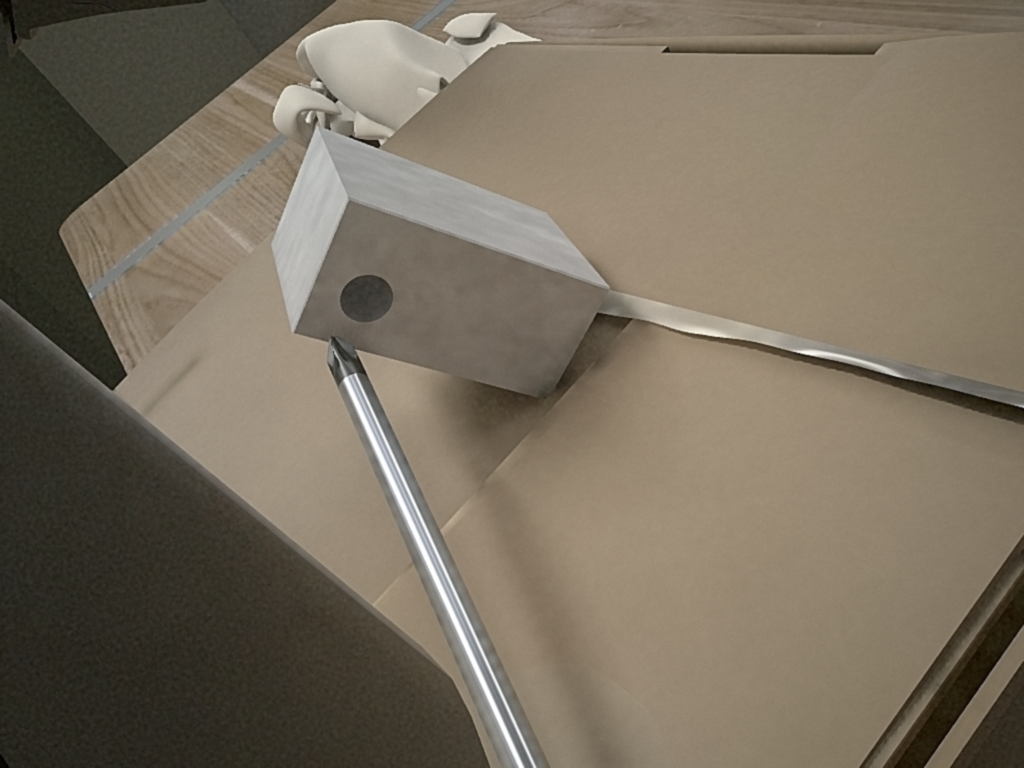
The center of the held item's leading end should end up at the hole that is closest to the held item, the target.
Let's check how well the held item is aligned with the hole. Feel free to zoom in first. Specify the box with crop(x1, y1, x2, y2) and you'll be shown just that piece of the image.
crop(230, 230, 470, 470)
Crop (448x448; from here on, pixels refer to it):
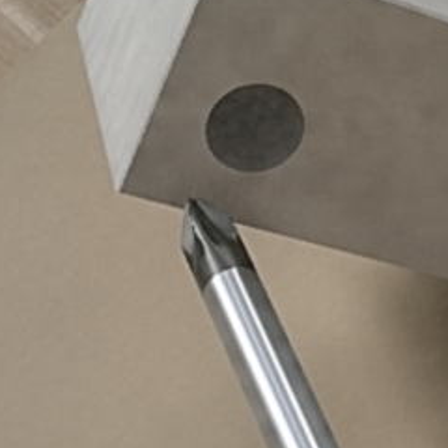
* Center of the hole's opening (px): [255, 128]
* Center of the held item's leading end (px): [192, 202]
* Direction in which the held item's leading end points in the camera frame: [-0.40, -0.66, 0.63]
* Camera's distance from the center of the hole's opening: 18.5 cm
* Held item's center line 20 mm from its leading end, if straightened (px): [224, 305]
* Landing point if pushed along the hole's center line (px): [189, 189]
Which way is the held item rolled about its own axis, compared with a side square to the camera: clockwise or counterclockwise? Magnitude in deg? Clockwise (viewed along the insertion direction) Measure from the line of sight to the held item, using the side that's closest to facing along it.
33° clockwise
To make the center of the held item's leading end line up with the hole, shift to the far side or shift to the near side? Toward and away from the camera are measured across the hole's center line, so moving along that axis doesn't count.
Near side
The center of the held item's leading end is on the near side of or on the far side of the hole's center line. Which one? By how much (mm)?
4.6 mm to the far side
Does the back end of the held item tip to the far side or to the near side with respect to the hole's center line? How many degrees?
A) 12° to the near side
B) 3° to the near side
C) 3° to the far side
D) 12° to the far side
D
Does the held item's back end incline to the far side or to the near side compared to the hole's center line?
Far side
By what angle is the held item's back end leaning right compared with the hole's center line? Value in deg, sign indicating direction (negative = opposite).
4
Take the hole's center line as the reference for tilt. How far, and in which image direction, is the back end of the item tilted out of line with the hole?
4° to the right
